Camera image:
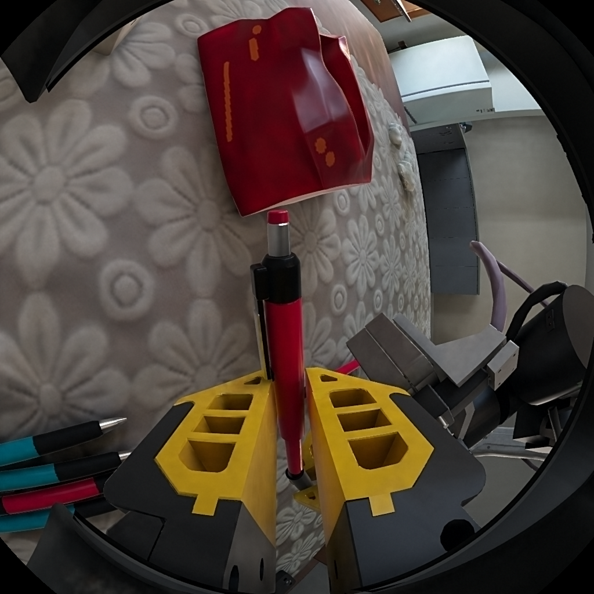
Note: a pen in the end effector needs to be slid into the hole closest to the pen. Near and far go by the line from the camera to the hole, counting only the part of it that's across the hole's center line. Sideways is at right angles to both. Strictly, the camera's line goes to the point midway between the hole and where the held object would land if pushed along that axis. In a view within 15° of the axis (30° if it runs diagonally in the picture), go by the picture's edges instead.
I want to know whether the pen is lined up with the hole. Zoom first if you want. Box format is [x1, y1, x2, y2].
[240, 420, 340, 520]
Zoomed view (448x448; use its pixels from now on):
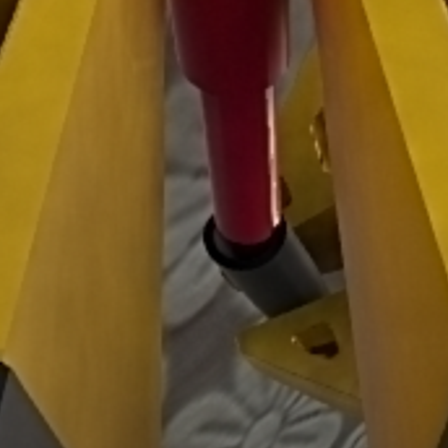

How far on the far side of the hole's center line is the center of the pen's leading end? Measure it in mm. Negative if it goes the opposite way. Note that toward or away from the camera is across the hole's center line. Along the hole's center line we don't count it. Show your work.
Leading end at [247, 216], hole at [244, 233]
Gap along the axis ≈ 10.5 mm
Pushed straight in, it lands at [268, 244]
Its miss has a component of 22.9 px towards the camera
Scale that way ≈ 7.09 px/mm
Offset = 22.9 / 7.09 = 3.2 mm
Answer: -3.2

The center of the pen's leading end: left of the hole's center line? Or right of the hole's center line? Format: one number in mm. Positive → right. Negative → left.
1.6

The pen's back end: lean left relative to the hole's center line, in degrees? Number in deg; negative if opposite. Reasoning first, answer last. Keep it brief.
Leading end at [247, 216]
30 mm back along its center line: [236, 81]
If it were straight, that would be at [172, 109]
The difference has a component of 67.9 px right
At about 10.2 px/mm, that's 67.9 / 10.2 = 6.7 mm
Its back end leans asin(6.7 / 30) = 13° that way, so its leading end points left
Answer: -13

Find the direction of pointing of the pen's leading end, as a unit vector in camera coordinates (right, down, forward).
[0.03, 0.90, 0.43]

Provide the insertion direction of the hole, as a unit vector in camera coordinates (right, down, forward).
[0.23, 0.83, 0.50]

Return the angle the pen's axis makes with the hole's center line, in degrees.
13°
